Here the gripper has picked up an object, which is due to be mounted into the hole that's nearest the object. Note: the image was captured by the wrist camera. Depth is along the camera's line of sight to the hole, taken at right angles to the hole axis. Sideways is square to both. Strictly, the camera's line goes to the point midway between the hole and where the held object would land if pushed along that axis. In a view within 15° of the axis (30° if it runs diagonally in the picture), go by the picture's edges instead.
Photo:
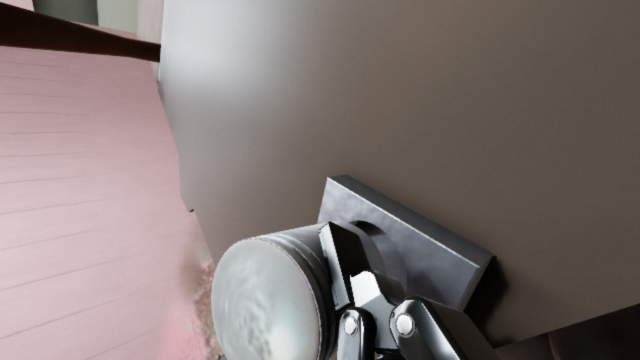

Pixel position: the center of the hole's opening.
[365, 265]

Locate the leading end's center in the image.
[339, 269]

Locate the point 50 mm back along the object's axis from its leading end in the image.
[286, 298]

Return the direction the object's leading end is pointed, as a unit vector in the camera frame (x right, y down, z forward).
[0.54, 0.03, 0.84]

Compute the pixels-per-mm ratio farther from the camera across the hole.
1.1

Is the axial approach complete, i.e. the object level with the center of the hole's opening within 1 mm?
no

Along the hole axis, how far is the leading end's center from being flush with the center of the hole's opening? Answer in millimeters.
22.0 mm

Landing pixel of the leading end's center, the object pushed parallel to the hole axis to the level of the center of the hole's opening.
[362, 258]

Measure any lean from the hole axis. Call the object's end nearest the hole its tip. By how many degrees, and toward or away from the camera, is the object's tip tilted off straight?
18 degrees, away from the camera.
